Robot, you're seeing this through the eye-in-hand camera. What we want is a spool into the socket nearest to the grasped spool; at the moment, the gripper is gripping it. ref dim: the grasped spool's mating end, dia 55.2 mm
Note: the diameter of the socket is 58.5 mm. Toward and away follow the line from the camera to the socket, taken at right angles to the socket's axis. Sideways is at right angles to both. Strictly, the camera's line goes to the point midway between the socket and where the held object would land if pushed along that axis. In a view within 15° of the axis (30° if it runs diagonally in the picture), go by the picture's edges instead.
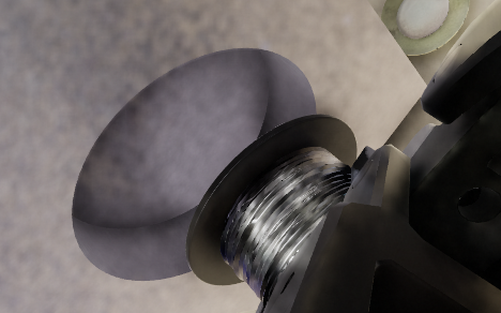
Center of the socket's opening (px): (214, 180)
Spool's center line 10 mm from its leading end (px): (301, 229)
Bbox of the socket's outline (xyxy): [72, 48, 316, 281]
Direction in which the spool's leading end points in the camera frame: [-0.62, -0.61, 0.48]
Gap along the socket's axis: 1 mm
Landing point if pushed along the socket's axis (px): (274, 202)
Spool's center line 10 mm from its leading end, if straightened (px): (301, 229)
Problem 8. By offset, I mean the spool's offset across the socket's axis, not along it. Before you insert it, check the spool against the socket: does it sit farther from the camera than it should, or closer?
Farther
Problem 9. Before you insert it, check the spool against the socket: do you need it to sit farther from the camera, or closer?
Closer
